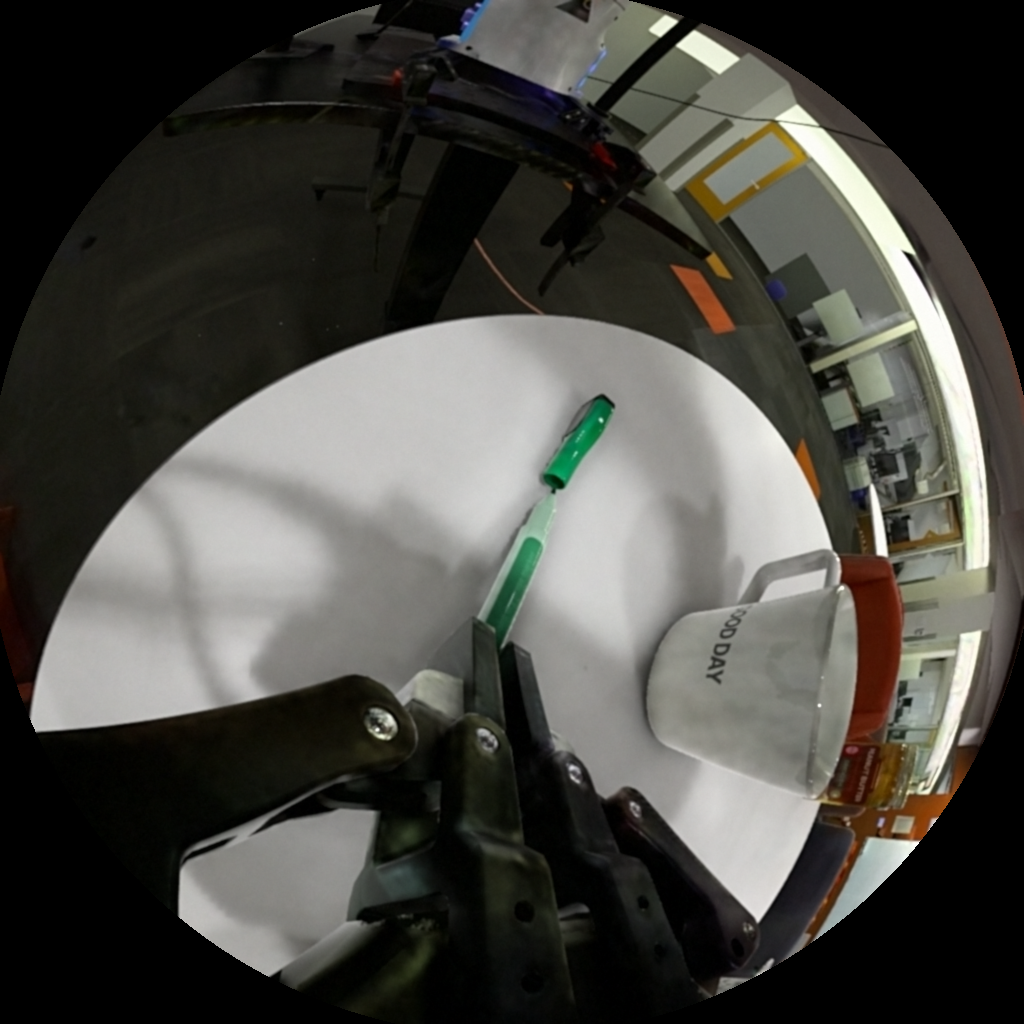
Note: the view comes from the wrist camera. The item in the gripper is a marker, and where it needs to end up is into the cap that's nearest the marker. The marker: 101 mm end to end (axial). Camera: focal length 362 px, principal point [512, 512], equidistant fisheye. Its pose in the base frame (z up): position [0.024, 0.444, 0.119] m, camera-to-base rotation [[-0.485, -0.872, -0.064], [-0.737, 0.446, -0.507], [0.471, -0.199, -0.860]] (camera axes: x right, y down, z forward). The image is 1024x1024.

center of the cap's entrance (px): [554, 481]
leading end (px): [555, 487]
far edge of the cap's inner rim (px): [551, 486]
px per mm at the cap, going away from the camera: 1.3
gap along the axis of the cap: 0.9 mm
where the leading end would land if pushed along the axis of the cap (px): [556, 485]
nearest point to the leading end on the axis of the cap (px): [553, 483]

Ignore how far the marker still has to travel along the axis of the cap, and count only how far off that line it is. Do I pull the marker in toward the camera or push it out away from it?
Pull it in toward the camera, 1.9 mm.

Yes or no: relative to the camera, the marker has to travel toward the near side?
Yes

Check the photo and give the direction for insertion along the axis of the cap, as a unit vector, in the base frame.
[0.41, -0.91, 0.04]

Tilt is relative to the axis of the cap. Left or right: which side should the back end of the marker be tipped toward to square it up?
Left

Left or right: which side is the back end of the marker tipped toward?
Right

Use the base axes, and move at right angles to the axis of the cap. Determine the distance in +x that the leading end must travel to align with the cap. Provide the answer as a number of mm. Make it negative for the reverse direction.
2.0

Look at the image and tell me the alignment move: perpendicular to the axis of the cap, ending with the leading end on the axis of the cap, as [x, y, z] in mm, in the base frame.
[2.0, 1.0, 1.2]

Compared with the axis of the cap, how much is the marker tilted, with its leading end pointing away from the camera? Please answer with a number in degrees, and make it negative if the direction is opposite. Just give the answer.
14.1

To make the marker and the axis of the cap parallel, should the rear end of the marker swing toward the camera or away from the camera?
away
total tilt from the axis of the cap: 14.8°
